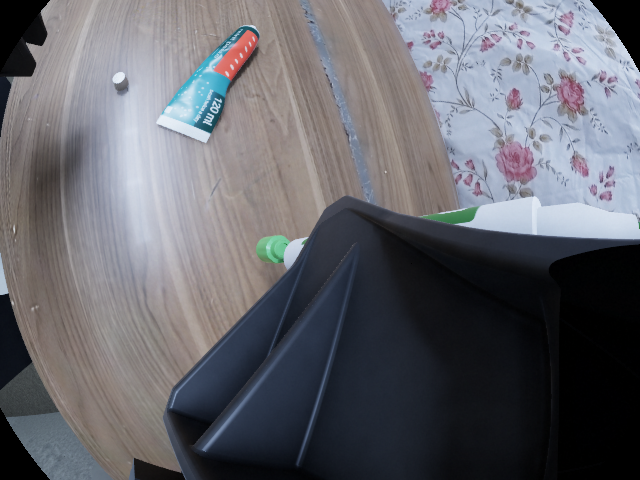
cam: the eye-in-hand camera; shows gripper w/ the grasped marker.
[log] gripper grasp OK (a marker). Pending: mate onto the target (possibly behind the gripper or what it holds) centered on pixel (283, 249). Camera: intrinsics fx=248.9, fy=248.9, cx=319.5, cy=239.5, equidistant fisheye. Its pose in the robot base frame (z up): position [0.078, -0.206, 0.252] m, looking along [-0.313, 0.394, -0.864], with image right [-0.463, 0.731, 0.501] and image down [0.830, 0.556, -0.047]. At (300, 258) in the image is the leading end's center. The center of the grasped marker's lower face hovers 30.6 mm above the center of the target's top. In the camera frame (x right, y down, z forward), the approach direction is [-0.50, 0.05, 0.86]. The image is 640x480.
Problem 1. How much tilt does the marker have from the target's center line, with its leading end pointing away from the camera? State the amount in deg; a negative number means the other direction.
-1
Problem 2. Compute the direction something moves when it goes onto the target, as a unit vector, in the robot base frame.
[0.00, 0.00, -1.00]
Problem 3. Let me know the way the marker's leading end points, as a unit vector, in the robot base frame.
[0.03, 0.00, -1.00]
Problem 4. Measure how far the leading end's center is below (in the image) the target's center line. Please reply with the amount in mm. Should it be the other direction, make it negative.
4
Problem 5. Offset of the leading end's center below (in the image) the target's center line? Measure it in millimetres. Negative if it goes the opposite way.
4
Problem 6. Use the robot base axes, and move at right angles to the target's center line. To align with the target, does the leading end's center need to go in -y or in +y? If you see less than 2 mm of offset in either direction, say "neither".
neither
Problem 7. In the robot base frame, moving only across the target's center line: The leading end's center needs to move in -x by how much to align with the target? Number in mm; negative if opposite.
6
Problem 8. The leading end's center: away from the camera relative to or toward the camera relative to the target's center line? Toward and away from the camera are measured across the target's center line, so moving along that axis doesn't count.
toward
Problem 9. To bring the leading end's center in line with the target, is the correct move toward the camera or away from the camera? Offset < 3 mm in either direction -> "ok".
away
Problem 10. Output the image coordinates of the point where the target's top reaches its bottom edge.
(283, 258)
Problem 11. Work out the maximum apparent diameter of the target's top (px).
19
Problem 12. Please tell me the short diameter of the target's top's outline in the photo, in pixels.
17
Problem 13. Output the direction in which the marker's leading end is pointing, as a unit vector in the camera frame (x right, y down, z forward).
[-0.51, 0.07, 0.85]
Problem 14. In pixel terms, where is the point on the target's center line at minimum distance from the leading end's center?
(308, 248)
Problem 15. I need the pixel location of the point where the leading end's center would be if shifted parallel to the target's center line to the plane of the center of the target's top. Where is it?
(277, 256)
